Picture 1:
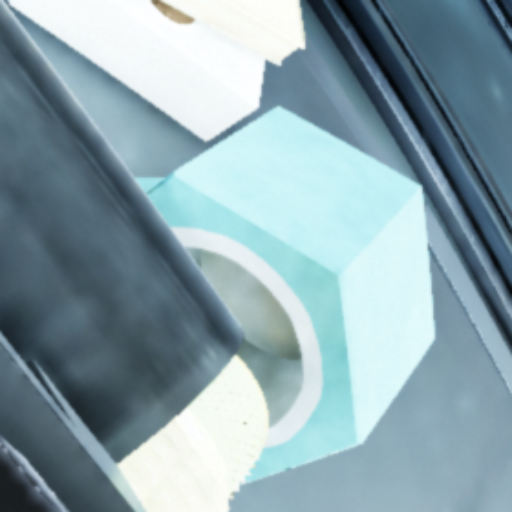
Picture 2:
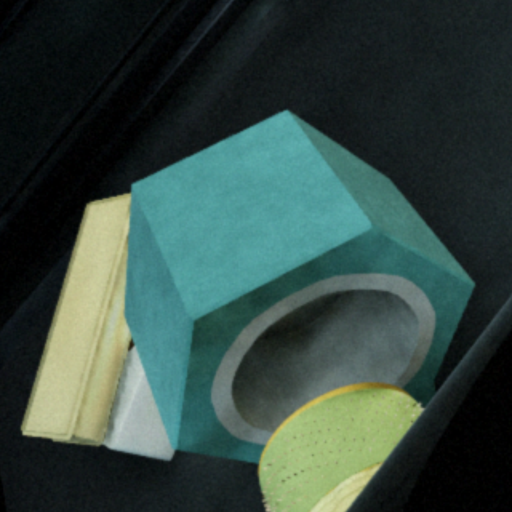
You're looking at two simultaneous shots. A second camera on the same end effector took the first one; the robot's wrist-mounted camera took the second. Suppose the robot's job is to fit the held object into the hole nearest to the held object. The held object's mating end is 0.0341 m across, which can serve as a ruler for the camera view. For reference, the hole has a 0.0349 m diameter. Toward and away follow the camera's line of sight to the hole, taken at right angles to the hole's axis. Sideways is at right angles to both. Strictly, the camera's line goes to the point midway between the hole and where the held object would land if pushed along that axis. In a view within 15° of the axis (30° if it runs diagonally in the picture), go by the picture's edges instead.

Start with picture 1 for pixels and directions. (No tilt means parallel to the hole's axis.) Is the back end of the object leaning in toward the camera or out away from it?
toward
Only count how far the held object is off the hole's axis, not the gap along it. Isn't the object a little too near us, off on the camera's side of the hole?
Yes
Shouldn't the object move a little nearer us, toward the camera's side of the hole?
No
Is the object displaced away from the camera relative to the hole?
No
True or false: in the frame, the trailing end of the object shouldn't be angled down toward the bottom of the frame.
True
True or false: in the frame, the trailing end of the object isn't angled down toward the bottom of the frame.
False
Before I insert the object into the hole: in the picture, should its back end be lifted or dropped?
Lifted
